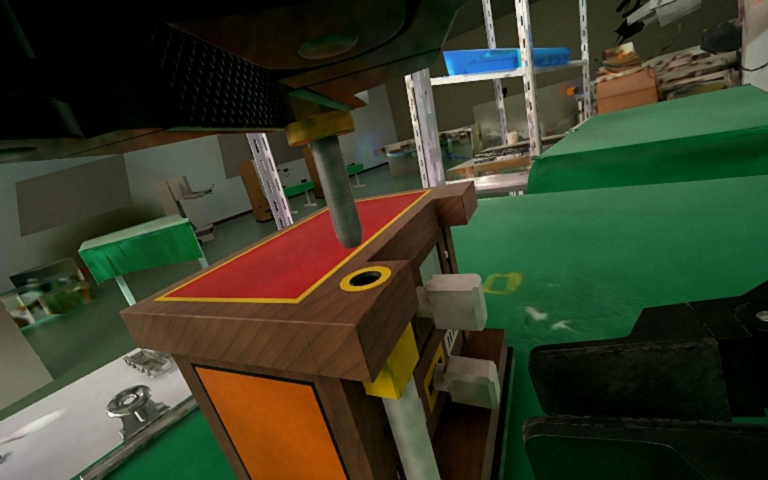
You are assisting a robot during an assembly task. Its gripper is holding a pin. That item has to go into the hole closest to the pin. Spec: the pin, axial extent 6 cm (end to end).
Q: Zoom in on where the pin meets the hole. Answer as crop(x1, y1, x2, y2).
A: crop(220, 110, 460, 350)
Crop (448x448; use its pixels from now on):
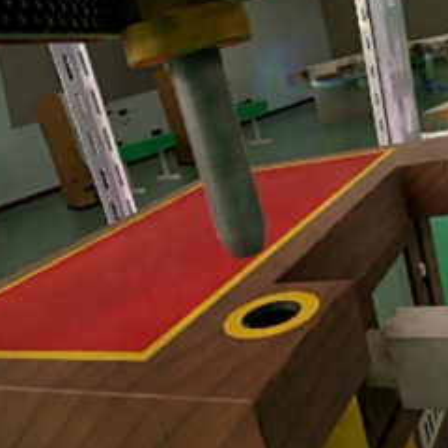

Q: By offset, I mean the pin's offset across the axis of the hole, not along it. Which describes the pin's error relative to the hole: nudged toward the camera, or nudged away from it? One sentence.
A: It's nudged toward the camera.

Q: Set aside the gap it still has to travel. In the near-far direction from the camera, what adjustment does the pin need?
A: Move it farther from the camera.

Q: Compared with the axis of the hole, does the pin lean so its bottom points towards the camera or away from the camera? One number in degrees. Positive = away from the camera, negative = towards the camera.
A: -1
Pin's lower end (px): x=248, y=253
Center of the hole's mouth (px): x=271, y=313
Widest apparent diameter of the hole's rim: 55 px
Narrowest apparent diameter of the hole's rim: 21 px
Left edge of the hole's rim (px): x=244, y=321
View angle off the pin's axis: 74°
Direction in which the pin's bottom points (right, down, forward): [0.23, 0.93, 0.28]
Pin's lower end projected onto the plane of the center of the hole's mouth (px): x=268, y=324
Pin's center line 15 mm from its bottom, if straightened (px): x=213, y=133
